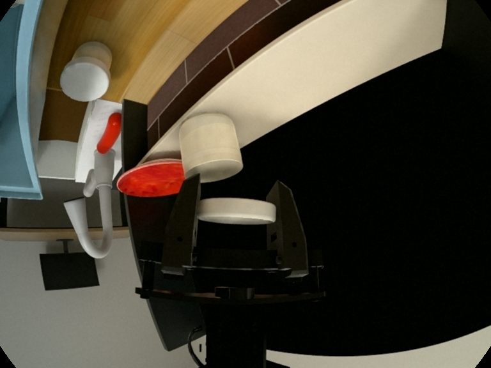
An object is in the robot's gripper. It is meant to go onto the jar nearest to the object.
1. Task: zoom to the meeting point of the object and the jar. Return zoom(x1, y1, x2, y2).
zoom(140, 90, 300, 250)
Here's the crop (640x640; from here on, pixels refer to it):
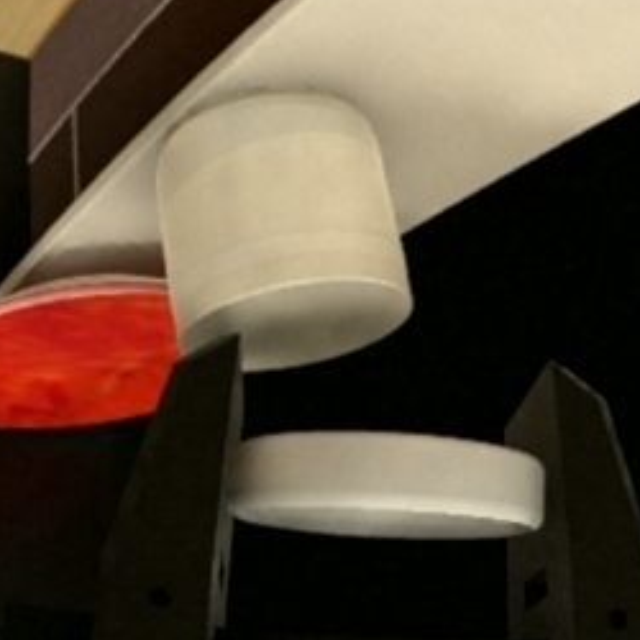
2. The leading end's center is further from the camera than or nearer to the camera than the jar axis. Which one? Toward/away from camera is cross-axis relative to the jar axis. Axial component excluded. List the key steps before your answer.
Leading end at (385, 464), jar at (296, 330)
Gap along the axis ≈ 26.4 mm
Pushed straight on, it lands at (349, 295)
Its miss has a component of 24.4 px nearer to the camera
Scale that way ≈ 2.18 px/mm
Offset = 24.4 / 2.18 = 11.2 mm
Answer: nearer
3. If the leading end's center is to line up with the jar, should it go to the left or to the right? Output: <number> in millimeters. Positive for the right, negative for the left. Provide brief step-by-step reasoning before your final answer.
Leading end at (385, 464), jar at (296, 330)
Gap along the axis ≈ 26.4 mm
Pushed straight on, it lands at (349, 295)
Its miss has a component of 58.2 px to the right
Scale that way ≈ 6.33 px/mm
Offset = 58.2 / 6.33 = 9.2 mm
Answer: -9.2
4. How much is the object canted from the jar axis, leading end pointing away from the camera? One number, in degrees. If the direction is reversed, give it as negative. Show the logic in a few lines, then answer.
If it were straight, the object would be seen about 81° from end-on
It's seen about 80° from end-on
Its rear end leans 81 - 80 = 1° nearer to the camera, so its leading end points further from the camera
Answer: 1
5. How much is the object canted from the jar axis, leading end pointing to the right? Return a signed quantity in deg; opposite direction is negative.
15
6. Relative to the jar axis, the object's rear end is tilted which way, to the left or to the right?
left
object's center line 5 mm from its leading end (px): (384, 499)
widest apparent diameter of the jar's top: 237 px
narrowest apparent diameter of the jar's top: 79 px
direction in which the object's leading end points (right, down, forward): [0.04, -0.96, 0.27]
